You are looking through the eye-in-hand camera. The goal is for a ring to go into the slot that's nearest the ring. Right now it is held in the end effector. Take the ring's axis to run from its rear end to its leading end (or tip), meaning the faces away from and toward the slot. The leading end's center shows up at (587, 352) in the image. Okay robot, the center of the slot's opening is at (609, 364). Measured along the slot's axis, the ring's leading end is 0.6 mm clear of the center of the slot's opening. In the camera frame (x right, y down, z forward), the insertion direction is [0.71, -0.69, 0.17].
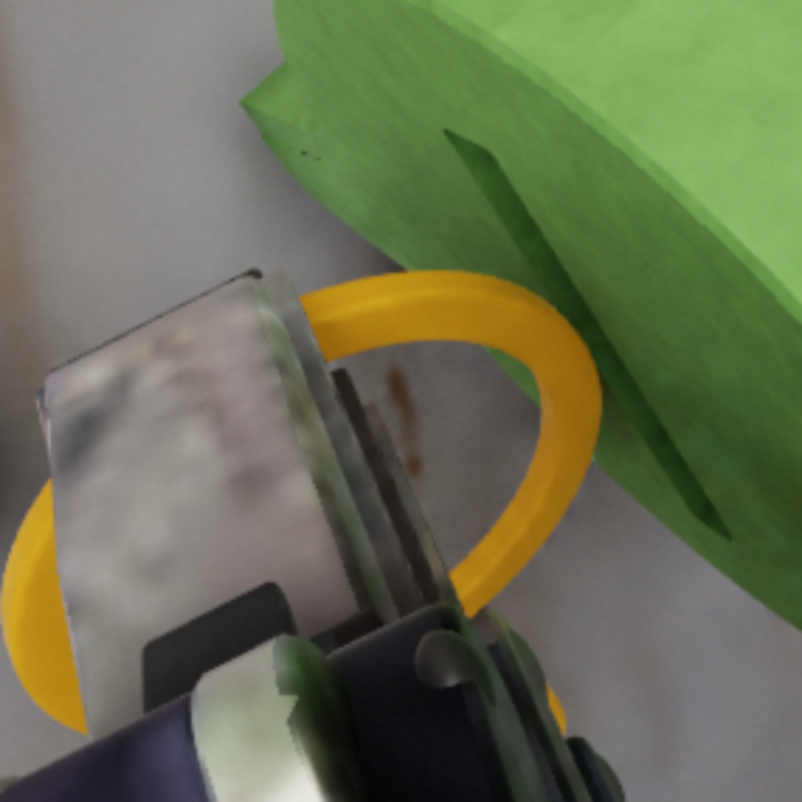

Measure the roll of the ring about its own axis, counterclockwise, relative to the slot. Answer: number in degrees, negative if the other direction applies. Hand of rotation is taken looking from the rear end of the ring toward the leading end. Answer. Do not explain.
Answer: -15
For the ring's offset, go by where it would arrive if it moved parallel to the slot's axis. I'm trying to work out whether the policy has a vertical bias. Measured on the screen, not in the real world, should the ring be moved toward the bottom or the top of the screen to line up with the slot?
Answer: Bottom
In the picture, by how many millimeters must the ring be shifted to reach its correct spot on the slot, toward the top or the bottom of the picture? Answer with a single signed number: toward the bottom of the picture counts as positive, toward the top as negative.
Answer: +2.4 mm
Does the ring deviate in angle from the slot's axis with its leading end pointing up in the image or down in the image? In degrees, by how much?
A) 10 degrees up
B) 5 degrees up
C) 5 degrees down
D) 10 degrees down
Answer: D
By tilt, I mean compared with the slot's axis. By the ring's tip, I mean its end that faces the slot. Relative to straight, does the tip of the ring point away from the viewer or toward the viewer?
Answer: toward
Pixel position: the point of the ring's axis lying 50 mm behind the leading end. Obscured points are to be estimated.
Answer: (162, 641)
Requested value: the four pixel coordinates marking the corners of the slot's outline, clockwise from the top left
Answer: (439, 125), (490, 150), (740, 549), (693, 516)
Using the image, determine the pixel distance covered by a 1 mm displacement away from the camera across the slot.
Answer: 2.3
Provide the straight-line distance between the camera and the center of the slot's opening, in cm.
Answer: 13.4 cm
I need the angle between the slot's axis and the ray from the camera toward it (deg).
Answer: 77 degrees
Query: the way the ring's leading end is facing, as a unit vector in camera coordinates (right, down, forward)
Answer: [0.83, -0.56, 0.10]
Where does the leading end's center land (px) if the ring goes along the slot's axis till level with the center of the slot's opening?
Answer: (591, 348)
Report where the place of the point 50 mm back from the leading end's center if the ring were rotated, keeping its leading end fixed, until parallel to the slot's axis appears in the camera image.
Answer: (216, 720)
